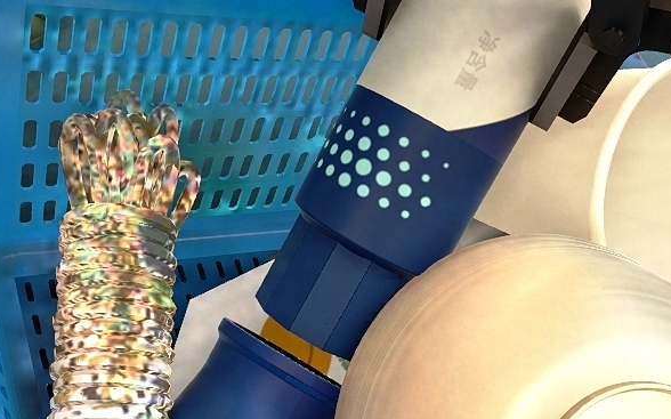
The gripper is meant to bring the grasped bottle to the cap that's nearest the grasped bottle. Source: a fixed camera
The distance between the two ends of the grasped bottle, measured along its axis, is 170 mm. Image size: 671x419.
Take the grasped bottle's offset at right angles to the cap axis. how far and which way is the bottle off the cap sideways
1.0 mm right
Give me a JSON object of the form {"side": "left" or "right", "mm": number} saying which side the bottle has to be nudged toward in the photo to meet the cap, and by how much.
{"side": "left", "mm": 1.0}
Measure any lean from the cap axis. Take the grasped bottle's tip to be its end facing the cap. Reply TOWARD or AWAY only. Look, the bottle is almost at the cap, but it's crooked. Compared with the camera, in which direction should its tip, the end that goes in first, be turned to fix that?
TOWARD
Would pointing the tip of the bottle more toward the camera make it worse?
No
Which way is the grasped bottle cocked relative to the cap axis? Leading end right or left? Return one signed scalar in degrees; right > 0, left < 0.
1
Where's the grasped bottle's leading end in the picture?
[316, 326]
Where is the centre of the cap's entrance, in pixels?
[293, 358]
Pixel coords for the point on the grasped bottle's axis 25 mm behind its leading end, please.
[356, 255]
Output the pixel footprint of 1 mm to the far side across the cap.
0.1
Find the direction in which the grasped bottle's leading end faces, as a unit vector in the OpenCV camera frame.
[-0.48, 0.87, 0.12]
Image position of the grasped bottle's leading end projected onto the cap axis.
[313, 324]
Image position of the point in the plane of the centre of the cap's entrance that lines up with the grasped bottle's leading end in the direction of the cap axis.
[296, 359]
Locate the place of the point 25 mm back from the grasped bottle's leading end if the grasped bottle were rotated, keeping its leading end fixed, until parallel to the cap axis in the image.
[358, 256]
